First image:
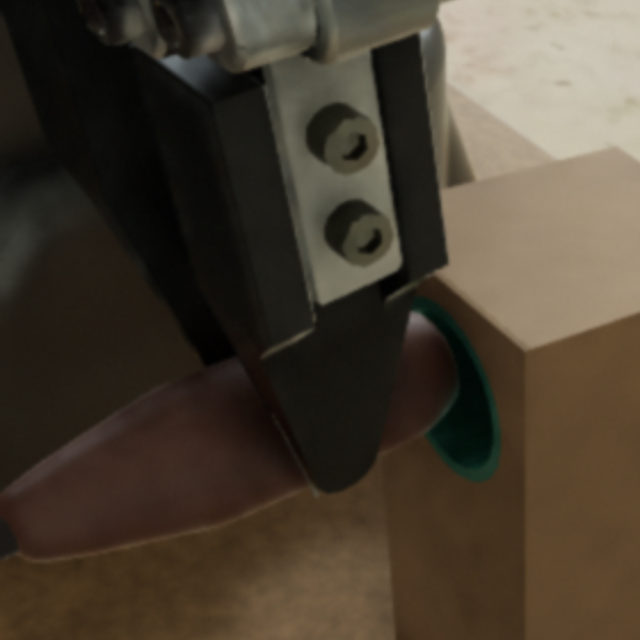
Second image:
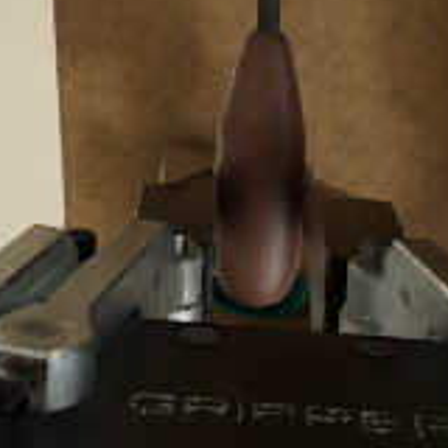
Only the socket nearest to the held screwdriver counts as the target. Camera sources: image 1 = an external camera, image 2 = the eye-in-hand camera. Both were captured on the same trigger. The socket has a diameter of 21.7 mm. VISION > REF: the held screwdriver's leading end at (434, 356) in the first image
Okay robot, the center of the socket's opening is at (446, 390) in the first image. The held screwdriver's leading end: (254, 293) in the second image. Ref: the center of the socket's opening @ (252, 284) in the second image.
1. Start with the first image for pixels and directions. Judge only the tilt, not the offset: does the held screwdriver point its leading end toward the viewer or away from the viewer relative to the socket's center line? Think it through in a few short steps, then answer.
Leading end at (434, 356)
50 mm back along its center line: (25, 524)
If it were straight, that would be at (6, 496)
The difference has a component of 4.1 px toward the viewer
At about 1.73 px/mm, that's 4.1 / 1.73 = 2.4 mm
Its tail end leans asin(2.4 / 50) = 3° that way, so its leading end points away from the viewer
Answer: Away
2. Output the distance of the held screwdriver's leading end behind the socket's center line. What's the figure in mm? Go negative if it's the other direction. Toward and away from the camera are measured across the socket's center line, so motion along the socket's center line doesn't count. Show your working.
The first image: leading end at (434, 356), socket at (446, 390)
The second image: leading end at (254, 293), socket at (252, 284)
Let g be the gap along the axis, d the offset away from the first image's camera, and s the offset downward in the first image
s ≈ -4.6 mm
In the first image it looks -0.3 mm out along the axis: 0.91 g + 0.41 d + 0.01 s = -0.3
In the second image it looks 0.6 mm across the axis (right is positive): 0.69 d - 0.73 s = 0.6
Solving: g = 1.5 mm, d = -4.0 mm
Answer: -4.0
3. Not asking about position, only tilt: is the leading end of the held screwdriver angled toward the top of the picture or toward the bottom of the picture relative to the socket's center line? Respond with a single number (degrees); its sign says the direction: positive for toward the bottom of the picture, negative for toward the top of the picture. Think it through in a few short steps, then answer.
Leading end at (434, 356)
50 mm back along its center line: (25, 524)
If it were straight, that would be at (6, 496)
The difference has a component of 33.0 px toward the bottom of the picture
At about 9.77 px/mm, that's 33.0 / 9.77 = 3.4 mm
Its tail end leans asin(3.4 / 50) = 4° that way, so its leading end points toward the top of the picture
Answer: -4
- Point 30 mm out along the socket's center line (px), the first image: (216, 470)
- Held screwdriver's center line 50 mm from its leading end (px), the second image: (267, 40)
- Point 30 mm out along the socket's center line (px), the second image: (272, 139)
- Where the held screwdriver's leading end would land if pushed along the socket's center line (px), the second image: (253, 300)
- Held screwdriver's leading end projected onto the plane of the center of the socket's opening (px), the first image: (445, 352)
